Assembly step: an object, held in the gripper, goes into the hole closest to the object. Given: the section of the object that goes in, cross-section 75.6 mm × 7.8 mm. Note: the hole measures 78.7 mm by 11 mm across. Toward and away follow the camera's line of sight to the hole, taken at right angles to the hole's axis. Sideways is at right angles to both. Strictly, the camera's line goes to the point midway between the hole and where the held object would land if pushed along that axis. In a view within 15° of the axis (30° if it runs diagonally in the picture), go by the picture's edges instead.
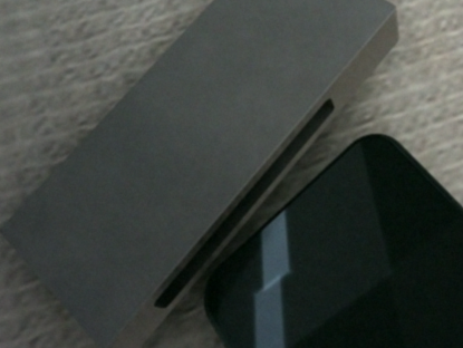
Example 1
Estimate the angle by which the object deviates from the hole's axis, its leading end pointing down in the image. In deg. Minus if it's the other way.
-11
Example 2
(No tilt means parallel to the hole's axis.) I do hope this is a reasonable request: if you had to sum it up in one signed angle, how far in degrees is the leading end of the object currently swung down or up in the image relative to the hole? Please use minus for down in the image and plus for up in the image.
+11°
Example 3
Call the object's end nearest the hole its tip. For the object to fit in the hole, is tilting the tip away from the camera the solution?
No
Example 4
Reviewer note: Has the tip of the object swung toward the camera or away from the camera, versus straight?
The tip has swung 11° away from the camera.
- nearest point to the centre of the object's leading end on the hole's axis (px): [270, 219]
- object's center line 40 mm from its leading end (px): [369, 314]
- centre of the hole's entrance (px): [249, 200]
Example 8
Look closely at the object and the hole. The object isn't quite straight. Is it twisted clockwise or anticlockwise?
anticlockwise
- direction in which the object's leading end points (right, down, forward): [-0.56, -0.60, 0.57]
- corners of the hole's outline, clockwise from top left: [330, 96], [335, 108], [166, 308], [151, 306]
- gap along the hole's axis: 8.8 mm
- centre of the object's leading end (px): [287, 206]
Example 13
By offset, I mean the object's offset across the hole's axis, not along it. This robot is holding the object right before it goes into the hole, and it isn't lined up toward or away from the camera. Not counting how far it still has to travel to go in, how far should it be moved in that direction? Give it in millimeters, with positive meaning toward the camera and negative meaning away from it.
+5.4 mm
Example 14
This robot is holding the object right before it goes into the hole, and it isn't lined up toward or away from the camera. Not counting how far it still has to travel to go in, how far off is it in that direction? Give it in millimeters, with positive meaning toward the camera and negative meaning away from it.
-5.4 mm
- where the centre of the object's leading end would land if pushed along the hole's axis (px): [266, 189]
